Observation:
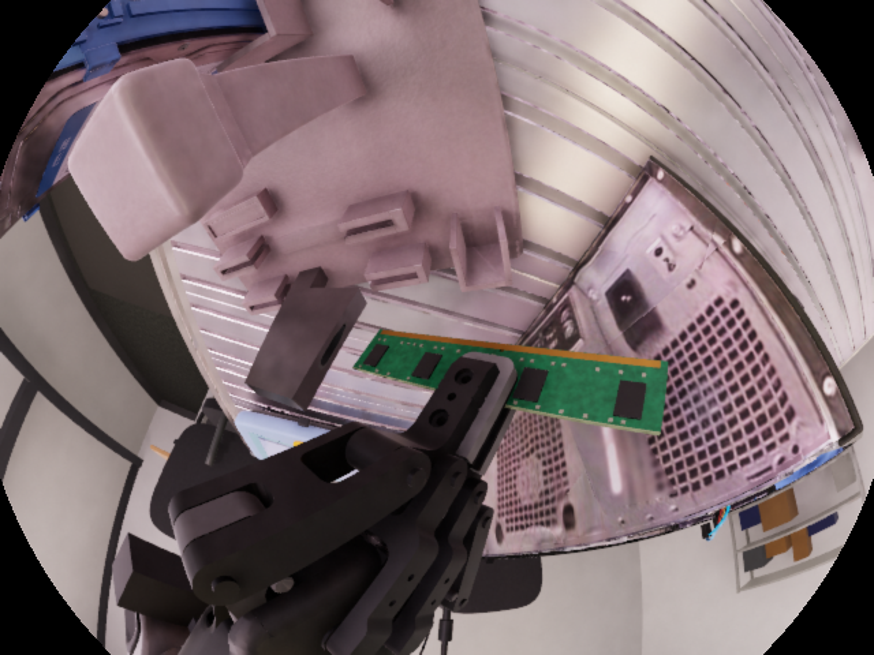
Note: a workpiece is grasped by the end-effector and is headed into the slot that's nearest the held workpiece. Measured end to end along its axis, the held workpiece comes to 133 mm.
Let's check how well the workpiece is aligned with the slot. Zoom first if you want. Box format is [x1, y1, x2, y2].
[290, 240, 500, 450]
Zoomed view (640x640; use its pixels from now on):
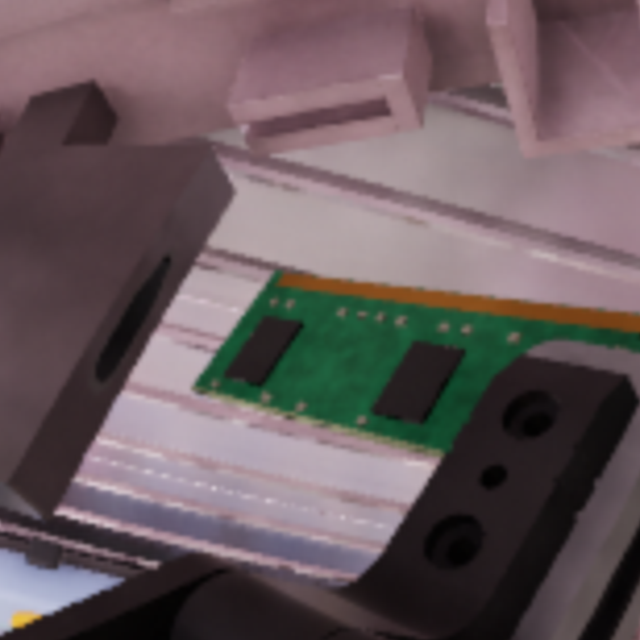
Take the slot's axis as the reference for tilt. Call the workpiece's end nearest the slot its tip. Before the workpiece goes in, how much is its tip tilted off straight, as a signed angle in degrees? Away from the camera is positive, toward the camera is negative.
+15°
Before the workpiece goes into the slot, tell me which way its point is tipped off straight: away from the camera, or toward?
Away
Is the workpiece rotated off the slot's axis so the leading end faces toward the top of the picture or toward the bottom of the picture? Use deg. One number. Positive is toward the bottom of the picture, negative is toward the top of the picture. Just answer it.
-3
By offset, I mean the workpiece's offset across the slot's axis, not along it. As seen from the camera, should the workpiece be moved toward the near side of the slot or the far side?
near
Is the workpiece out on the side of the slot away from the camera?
Yes
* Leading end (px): (236, 330)
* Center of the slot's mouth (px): (134, 317)
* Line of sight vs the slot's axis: 49 degrees
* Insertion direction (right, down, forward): [-0.92, -0.07, 0.39]
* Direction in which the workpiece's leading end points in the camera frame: [-0.79, -0.08, 0.61]
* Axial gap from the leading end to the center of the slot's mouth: 20.9 mm
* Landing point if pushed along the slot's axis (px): (142, 318)
